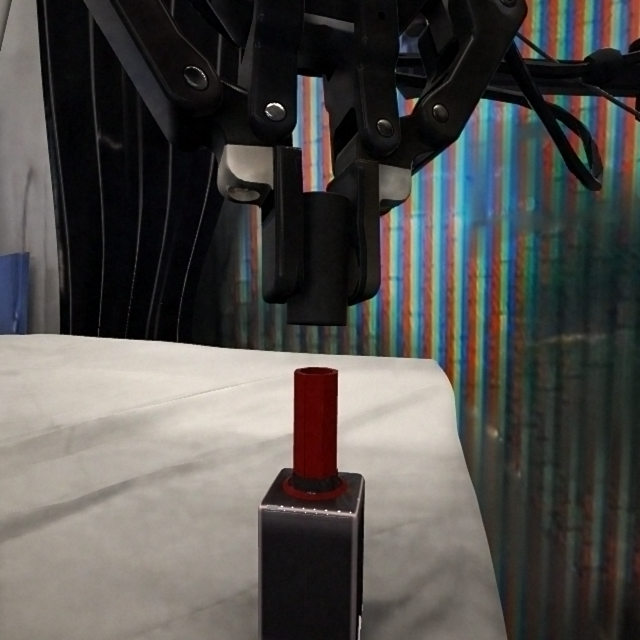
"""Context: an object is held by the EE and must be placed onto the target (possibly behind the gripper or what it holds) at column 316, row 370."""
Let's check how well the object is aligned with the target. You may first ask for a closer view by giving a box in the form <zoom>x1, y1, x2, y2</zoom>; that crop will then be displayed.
<zoom>210, 140, 520, 450</zoom>
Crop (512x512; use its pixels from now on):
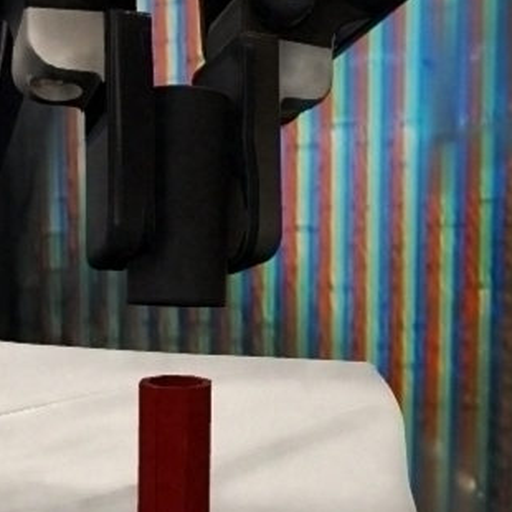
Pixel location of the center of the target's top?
[175, 381]
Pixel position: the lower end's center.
[175, 305]
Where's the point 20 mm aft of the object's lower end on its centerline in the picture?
[179, 186]
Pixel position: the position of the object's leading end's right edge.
[226, 306]
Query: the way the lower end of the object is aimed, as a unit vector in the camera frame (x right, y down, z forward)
[-0.03, 1.00, -0.05]
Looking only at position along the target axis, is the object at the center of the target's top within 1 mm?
no
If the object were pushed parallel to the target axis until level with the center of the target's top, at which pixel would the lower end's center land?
[176, 380]
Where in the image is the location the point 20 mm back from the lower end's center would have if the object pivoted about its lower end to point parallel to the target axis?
[175, 184]
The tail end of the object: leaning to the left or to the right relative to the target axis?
right
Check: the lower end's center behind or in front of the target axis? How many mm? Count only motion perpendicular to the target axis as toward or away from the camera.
0.4 mm behind
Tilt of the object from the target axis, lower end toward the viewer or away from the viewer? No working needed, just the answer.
toward
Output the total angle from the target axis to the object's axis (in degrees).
8
